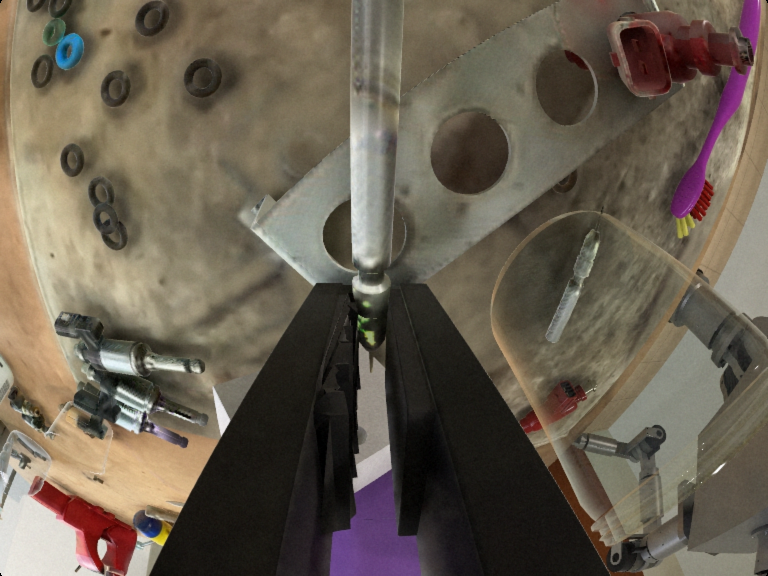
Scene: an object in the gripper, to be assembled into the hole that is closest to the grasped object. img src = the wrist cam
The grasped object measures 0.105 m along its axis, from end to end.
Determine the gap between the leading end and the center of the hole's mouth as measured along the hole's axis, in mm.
31.6 mm
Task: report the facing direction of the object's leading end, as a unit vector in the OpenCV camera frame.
[-0.03, 0.76, 0.64]
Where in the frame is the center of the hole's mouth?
(355, 434)
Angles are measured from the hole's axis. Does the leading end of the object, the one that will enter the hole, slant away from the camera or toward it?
away
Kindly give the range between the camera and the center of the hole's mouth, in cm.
11.7 cm
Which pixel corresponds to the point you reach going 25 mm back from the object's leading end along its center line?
(371, 308)
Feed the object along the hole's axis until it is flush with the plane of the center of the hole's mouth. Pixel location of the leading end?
(349, 433)
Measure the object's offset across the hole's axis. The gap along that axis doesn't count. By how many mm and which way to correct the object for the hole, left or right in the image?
2.2 mm right
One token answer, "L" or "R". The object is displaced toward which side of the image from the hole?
L
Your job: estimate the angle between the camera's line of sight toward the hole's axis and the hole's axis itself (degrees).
35°
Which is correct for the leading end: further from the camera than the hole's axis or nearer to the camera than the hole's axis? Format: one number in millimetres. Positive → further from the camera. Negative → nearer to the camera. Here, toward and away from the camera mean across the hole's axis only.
-0.5
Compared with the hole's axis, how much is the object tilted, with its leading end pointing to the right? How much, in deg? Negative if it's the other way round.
11
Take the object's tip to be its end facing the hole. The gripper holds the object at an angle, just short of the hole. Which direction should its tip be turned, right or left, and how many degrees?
Left, 11 degrees
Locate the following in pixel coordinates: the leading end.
(371, 373)
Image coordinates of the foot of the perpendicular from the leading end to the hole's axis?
(378, 374)
